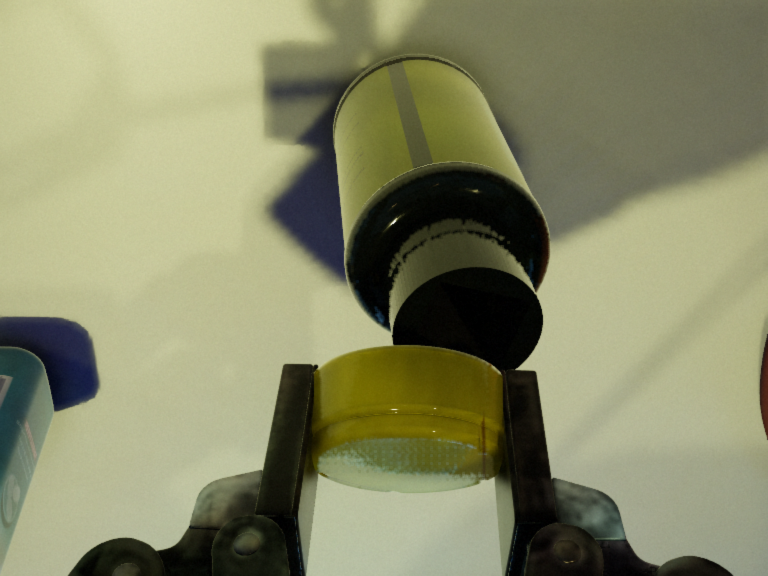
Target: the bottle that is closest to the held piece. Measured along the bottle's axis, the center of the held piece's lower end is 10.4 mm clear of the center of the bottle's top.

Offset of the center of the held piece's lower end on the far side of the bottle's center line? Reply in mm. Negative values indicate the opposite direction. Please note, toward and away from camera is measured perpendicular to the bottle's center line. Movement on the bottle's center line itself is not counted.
3
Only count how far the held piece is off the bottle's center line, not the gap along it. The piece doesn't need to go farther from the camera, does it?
No, it doesn't.
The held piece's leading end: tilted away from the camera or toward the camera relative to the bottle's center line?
Toward
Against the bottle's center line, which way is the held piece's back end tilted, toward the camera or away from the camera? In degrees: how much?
25 degrees away
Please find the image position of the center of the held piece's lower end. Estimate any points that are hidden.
[407, 386]
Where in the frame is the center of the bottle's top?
[467, 330]
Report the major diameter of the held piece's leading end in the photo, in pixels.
194
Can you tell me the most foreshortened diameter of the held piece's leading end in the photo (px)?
75
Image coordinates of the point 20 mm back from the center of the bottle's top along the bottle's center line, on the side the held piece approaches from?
[485, 393]
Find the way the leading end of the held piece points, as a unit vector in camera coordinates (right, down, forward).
[0.02, -0.87, 0.49]
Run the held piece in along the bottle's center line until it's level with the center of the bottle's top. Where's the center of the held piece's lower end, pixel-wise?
[402, 354]
